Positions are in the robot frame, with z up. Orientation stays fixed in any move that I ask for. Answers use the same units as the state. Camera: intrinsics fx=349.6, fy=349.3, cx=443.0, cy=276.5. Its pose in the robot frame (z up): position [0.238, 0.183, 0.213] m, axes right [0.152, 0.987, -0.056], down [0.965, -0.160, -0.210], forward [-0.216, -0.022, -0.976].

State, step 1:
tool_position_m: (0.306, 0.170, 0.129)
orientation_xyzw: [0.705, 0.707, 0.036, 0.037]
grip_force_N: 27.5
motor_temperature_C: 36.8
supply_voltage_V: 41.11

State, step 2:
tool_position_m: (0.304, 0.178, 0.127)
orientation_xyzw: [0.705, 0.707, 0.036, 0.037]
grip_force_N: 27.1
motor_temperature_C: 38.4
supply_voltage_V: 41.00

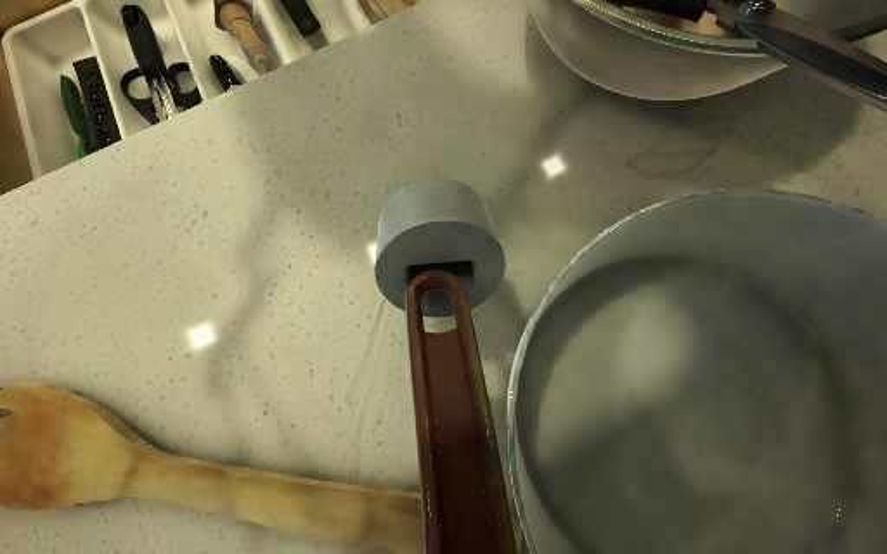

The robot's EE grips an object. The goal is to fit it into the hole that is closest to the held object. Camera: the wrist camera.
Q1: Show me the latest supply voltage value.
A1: 41.00 V
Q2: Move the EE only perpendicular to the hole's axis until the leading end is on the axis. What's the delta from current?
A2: (0.002, 0.003, -0.002)
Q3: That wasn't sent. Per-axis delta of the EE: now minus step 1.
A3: (-0.002, 0.008, -0.002)
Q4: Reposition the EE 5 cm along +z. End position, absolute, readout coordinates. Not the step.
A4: (0.304, 0.178, 0.177)
